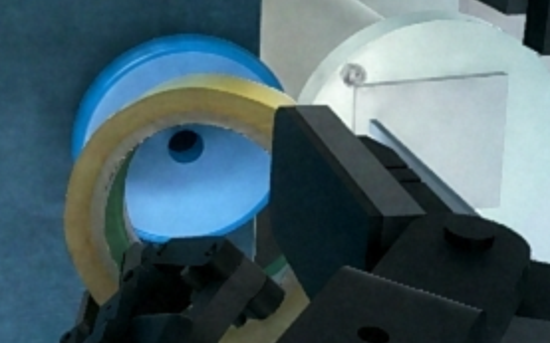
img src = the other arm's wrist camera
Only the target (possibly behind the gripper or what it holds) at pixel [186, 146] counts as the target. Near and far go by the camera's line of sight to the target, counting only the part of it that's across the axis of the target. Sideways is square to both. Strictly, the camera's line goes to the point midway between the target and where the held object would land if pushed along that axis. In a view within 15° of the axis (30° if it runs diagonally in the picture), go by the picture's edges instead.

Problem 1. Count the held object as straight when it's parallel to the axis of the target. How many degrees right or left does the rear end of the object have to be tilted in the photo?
11° right.
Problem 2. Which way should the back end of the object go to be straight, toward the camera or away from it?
Away from the camera, by 22°.
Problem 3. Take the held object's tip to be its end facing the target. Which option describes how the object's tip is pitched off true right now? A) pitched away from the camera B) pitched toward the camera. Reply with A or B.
A
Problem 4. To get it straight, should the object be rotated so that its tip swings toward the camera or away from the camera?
Toward the camera
